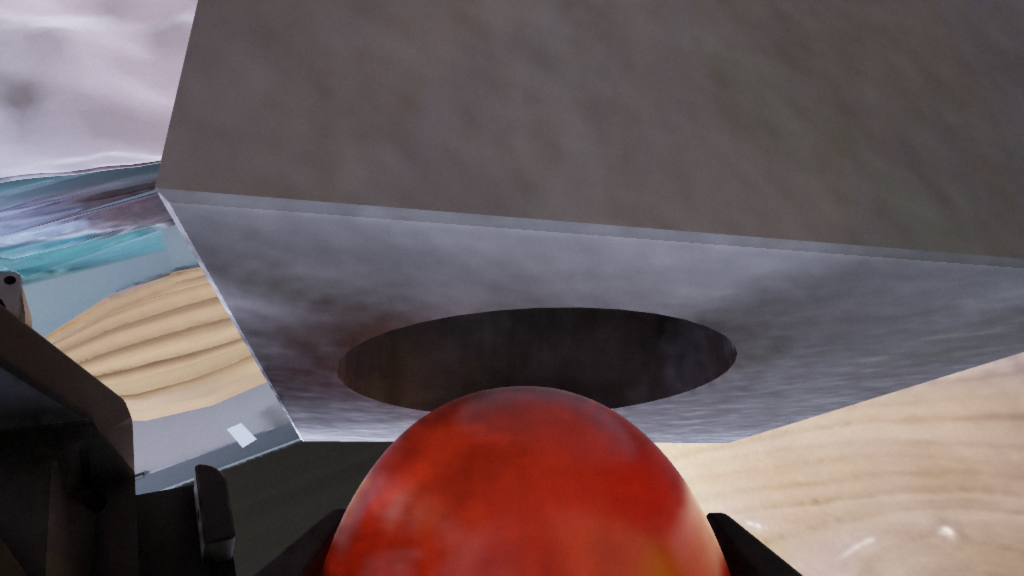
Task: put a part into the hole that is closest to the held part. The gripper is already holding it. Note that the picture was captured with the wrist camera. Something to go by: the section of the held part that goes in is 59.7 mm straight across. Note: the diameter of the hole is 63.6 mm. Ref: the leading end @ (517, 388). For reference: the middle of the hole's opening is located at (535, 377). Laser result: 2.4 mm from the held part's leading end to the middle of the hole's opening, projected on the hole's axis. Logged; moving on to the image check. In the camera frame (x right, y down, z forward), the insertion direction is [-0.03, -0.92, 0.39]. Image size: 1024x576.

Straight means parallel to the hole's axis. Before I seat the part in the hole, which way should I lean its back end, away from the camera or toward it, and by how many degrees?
Toward the camera, by 5 degrees.
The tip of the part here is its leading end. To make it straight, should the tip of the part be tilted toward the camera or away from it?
The tip should be tilted 5° away from the camera.
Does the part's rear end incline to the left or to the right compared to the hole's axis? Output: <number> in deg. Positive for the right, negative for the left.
0
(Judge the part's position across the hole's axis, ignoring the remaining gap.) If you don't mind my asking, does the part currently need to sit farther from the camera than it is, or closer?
farther
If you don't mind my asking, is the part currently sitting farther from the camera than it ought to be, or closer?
closer
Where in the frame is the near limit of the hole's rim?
(536, 307)
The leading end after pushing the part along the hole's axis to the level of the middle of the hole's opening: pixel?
(516, 373)
